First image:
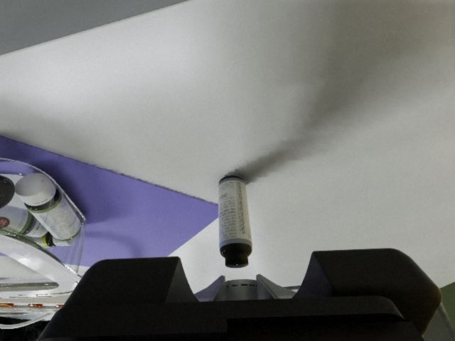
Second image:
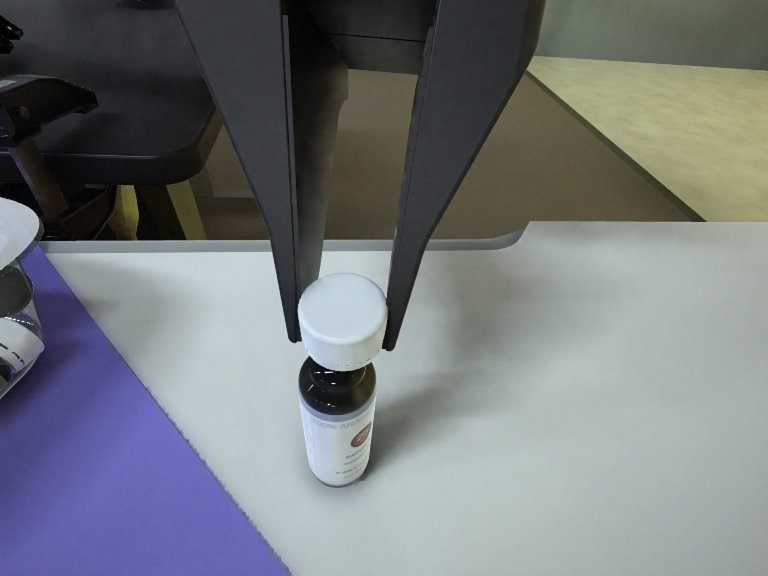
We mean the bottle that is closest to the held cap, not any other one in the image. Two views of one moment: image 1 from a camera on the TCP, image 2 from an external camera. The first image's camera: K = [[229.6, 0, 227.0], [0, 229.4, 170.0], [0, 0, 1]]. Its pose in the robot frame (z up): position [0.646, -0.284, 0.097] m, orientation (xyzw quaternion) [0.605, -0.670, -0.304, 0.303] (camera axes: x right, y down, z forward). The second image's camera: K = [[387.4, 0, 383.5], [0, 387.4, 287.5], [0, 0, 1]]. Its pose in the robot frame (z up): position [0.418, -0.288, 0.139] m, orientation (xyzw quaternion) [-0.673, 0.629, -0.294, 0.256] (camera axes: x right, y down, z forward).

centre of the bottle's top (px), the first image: (236, 264)
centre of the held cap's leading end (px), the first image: (241, 281)
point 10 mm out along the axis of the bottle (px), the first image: (237, 280)
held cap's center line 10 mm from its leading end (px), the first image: (241, 298)
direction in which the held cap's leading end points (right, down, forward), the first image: [-0.02, -0.84, 0.54]
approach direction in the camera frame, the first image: [-0.04, -0.77, 0.63]
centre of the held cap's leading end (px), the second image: (344, 335)
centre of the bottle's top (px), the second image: (337, 358)
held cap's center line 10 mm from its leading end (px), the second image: (343, 313)
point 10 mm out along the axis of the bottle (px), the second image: (337, 336)
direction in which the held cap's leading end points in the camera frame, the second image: [-0.05, 0.64, 0.77]
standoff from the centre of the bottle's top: 11 mm
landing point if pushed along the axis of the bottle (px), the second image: (344, 359)
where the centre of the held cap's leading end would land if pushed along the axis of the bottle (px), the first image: (239, 264)

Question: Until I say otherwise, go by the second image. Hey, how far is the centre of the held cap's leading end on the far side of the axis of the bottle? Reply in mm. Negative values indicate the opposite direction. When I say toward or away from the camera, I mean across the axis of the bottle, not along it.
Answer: 0

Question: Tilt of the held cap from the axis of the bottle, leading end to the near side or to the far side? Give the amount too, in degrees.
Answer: far side, 6°

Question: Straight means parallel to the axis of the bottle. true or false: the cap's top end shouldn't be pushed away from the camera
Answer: false

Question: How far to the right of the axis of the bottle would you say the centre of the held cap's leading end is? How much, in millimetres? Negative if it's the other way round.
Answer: 2

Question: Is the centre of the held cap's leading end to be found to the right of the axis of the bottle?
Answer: yes

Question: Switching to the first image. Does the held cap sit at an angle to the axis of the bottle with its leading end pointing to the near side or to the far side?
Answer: near side
